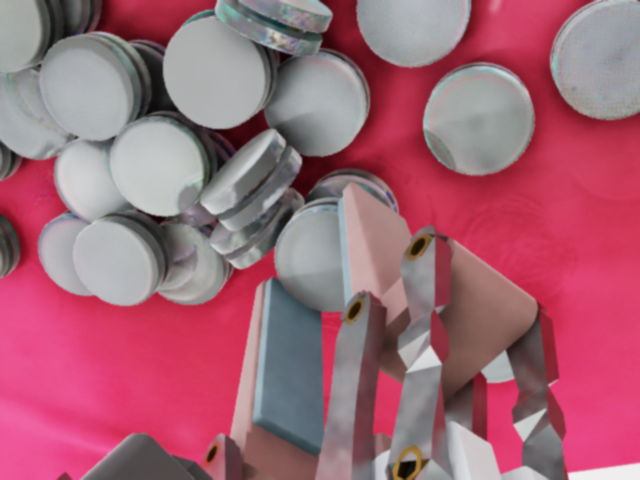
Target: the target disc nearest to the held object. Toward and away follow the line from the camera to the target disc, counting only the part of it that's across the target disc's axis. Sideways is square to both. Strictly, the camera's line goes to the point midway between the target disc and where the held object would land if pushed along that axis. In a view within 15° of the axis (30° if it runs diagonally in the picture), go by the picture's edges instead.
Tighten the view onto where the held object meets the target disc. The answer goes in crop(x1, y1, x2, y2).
crop(210, 120, 430, 340)
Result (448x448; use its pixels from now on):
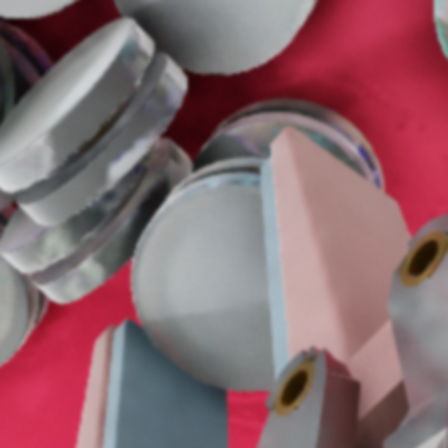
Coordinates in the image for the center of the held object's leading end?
(254, 259)
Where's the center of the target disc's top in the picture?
(276, 216)
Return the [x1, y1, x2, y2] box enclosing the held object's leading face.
[150, 157, 361, 357]
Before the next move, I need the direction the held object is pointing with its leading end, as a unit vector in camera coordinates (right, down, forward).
[0.18, -0.35, 0.92]
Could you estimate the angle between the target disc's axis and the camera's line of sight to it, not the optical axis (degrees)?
24
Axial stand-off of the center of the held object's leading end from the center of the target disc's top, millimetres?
18 mm
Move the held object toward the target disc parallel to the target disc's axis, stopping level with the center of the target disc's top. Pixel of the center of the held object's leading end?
(276, 215)
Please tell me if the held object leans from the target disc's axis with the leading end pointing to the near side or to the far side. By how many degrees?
3° to the far side
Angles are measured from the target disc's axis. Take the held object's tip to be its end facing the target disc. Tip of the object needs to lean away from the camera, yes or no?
No
